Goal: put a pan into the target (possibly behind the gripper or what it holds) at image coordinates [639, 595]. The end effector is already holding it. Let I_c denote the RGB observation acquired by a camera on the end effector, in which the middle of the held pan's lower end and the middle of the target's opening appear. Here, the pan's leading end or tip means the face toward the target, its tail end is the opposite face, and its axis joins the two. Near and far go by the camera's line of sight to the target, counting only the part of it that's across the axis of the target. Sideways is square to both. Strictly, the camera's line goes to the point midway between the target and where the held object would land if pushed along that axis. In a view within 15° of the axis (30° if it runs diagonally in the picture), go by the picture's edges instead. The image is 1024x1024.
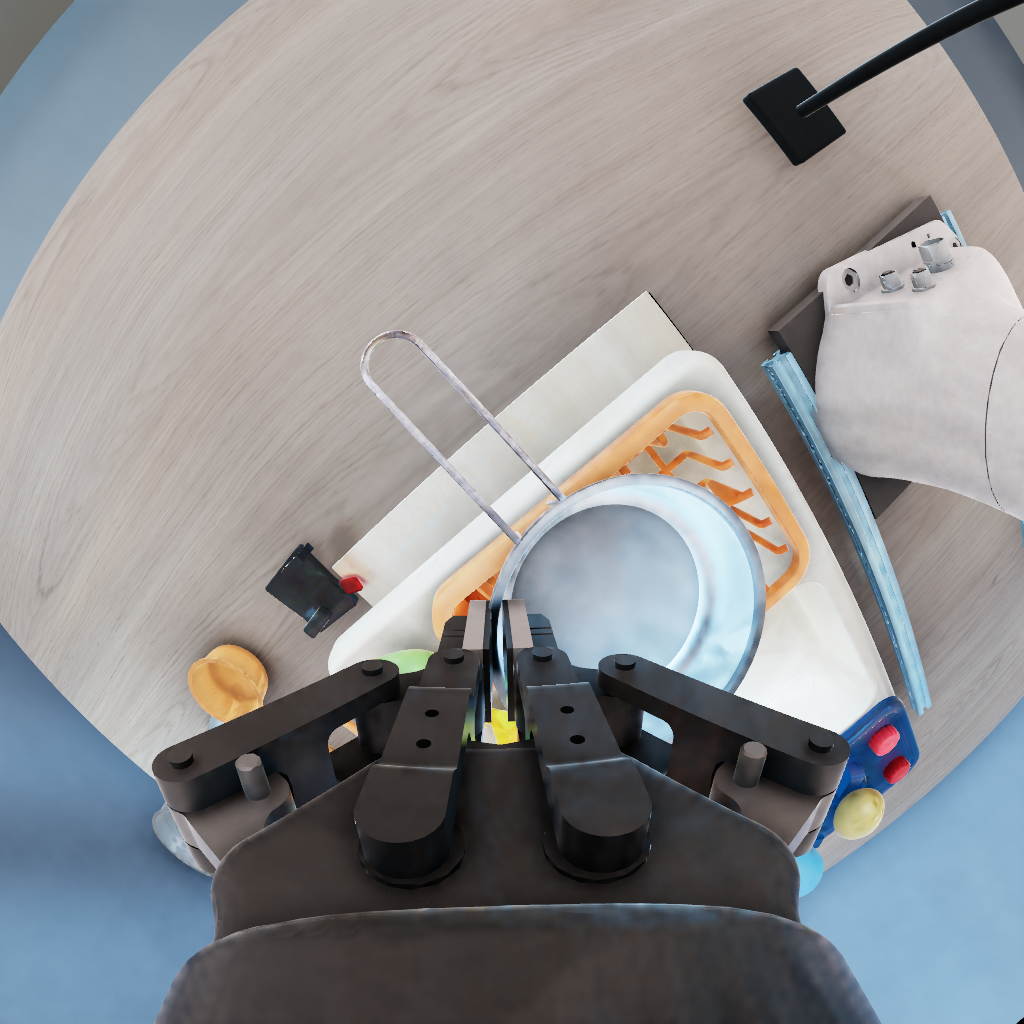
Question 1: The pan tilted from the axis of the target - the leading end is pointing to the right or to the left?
left
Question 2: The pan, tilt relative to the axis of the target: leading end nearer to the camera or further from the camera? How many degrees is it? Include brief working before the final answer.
Leading end at (610, 605)
20 mm back along its center line: (630, 621)
If it were straight, that would be at (623, 633)
The difference has a component of 6.5 px nearer to the camera
At about 2.41 px/mm, that's 6.5 / 2.41 = 2.7 mm
Its tail end leans asin(2.7 / 20) = 8° that way, so its leading end points further from the camera
So: further, 8°
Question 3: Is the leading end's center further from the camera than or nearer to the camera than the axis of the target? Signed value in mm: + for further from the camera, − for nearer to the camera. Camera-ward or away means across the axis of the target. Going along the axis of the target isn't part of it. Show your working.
Leading end at (610, 605), target at (639, 595)
Gap along the axis ≈ 29.2 mm
Pushed straight in, it lands at (595, 571)
Its miss has a component of 42.1 px nearer to the camera
Scale that way ≈ 1.99 px/mm
Offset = 42.1 / 1.99 = 21.2 mm
So: -21.2
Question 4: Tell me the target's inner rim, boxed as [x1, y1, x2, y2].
[438, 398, 808, 742]
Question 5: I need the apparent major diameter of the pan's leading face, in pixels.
228 px
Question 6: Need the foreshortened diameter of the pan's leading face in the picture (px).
204 px
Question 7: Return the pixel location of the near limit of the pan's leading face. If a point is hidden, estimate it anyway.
(553, 507)
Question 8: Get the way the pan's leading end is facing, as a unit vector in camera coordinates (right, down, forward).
[-0.16, -0.10, 0.98]
